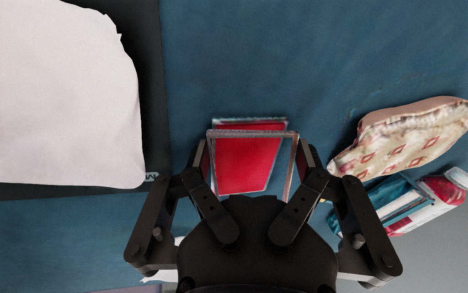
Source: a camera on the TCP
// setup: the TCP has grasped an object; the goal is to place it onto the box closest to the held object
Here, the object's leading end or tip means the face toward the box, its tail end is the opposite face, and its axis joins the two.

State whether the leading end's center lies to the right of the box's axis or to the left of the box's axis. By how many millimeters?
right, 1.6 mm
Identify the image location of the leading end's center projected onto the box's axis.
(250, 183)
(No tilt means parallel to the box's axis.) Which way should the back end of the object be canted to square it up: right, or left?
It should be canted right.
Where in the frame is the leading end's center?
(251, 181)
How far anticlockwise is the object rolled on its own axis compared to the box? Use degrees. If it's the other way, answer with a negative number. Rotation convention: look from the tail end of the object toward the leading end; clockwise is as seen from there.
7.7
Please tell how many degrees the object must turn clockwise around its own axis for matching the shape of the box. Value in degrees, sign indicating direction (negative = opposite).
7.7
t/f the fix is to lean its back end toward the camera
false
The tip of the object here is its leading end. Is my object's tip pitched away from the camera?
Yes.
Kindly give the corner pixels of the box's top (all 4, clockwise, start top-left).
(216, 126), (286, 124), (263, 190), (213, 196)
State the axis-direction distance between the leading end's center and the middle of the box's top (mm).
27.6 mm
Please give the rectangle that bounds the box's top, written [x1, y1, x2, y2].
[213, 124, 286, 196]
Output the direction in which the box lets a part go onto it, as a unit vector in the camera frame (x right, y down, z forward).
[-0.20, -0.66, 0.73]
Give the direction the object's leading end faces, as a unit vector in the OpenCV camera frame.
[0.05, -0.58, 0.81]
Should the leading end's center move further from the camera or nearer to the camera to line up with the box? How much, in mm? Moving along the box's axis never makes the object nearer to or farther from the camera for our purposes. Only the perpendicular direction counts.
further, 3.3 mm
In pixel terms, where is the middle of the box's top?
(244, 164)
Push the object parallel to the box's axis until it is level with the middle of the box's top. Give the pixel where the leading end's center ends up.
(245, 162)
